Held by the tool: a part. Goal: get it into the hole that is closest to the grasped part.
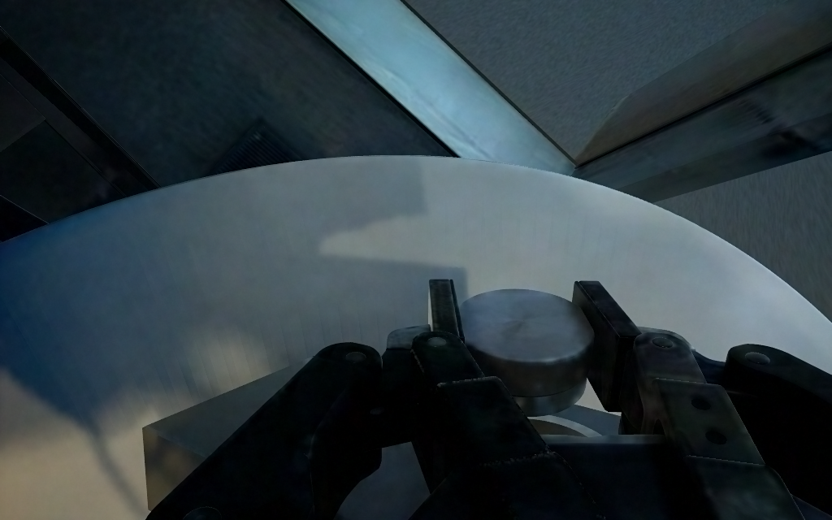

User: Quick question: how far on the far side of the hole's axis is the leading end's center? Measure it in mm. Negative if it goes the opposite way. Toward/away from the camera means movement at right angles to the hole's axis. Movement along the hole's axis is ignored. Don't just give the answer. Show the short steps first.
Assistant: Leading end at (518, 373), hole at (534, 450)
Gap along the axis ≈ 22.0 mm
Pushed straight in, it lands at (514, 442)
Its miss has a component of 5.4 px to the far side
Scale that way ≈ 1.69 px/mm
Offset = 5.4 / 1.69 = 3.2 mm
Final answer: 3.2

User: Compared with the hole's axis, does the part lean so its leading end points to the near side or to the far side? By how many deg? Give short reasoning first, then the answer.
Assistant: Leading end at (518, 373)
10 mm back along its center line: (520, 344)
If it were straight, that would be at (520, 340)
The difference has a component of 2.8 px to the near side
At about 1.12 px/mm, that's 2.8 / 1.12 = 2.5 mm
Its rear end leans asin(2.5 / 10) = 14° that way, so its leading end points to the far side
Final answer: far side, 14°
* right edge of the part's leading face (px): (586, 380)
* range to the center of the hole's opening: 17.6 cm
